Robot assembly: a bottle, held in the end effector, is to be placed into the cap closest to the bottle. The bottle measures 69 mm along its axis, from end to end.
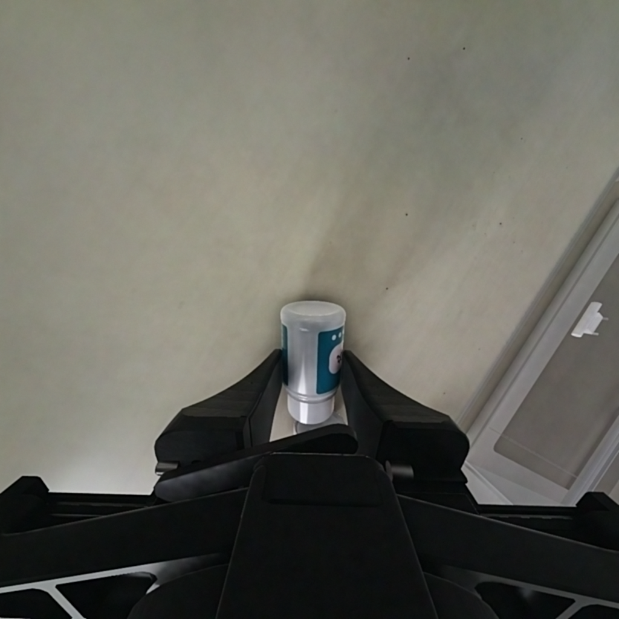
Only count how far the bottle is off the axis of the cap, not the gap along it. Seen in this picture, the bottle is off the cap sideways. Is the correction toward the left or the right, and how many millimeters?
Toward the right, 6.8 mm
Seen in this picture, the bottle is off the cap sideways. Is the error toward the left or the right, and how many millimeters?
Toward the left, 6.8 mm
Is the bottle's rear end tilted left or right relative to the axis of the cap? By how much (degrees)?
0 deg
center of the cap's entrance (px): [320, 424]
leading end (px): [310, 404]
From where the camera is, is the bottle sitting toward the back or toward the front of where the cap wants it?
back
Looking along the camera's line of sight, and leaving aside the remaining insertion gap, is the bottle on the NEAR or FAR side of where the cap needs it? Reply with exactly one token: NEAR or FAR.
FAR
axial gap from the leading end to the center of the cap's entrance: 13.3 mm
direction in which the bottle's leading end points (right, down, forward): [-0.02, 0.96, 0.27]
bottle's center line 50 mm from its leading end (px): [312, 336]
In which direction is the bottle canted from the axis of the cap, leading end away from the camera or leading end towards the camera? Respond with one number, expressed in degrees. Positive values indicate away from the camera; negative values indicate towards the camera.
+7
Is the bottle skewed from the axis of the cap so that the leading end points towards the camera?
no
